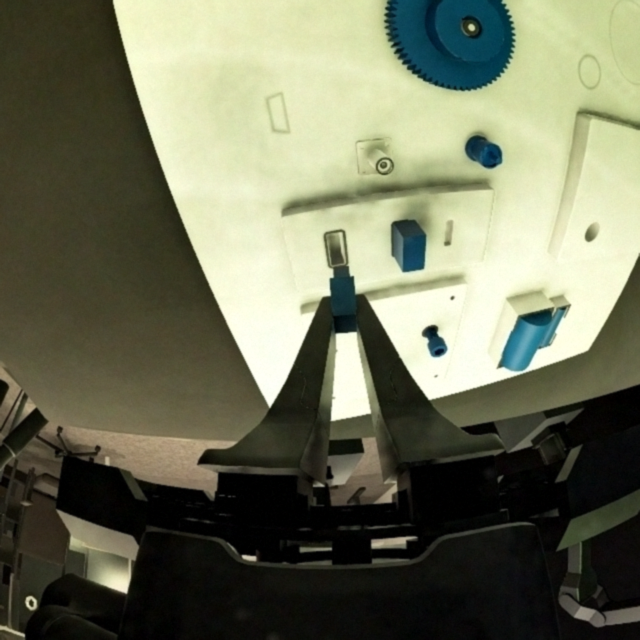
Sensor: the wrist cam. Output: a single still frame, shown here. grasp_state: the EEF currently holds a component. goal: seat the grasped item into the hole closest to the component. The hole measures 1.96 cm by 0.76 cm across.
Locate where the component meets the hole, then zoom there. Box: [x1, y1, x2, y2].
[250, 180, 410, 340]
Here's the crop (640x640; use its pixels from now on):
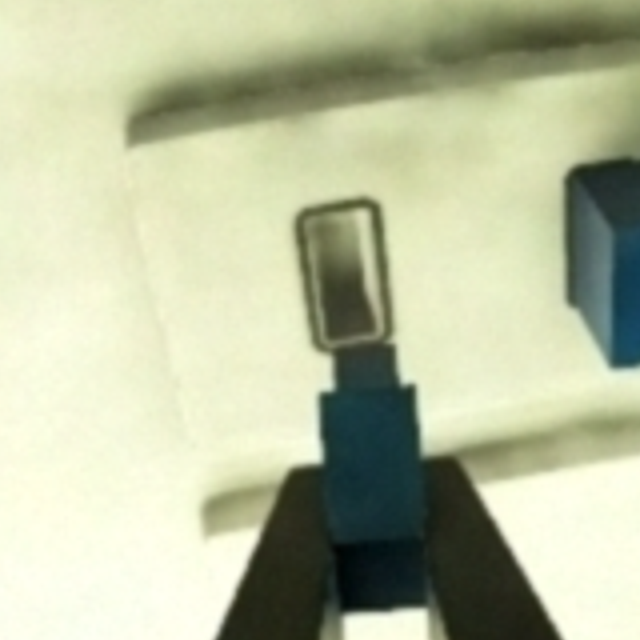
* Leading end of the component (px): (371, 413)
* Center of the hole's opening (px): (345, 278)
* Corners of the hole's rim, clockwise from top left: (307, 220), (366, 209), (381, 334), (326, 344)
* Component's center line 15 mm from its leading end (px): (377, 503)
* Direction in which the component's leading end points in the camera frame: [0.01, -0.69, 0.72]
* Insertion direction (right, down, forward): [-0.12, -0.69, 0.71]
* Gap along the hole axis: 3.17 cm
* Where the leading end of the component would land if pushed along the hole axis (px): (327, 266)
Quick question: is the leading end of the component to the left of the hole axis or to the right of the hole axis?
Left
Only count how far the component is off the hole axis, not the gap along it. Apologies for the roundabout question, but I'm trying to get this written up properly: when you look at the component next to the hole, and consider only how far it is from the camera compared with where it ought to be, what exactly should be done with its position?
Move it farther from the camera
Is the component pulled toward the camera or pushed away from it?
pulled
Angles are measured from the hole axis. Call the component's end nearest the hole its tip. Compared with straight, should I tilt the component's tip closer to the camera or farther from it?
Closer to the camera.
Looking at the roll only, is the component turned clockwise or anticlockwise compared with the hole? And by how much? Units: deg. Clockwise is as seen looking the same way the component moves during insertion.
0°
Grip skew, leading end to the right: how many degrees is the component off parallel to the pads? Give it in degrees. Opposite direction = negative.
0
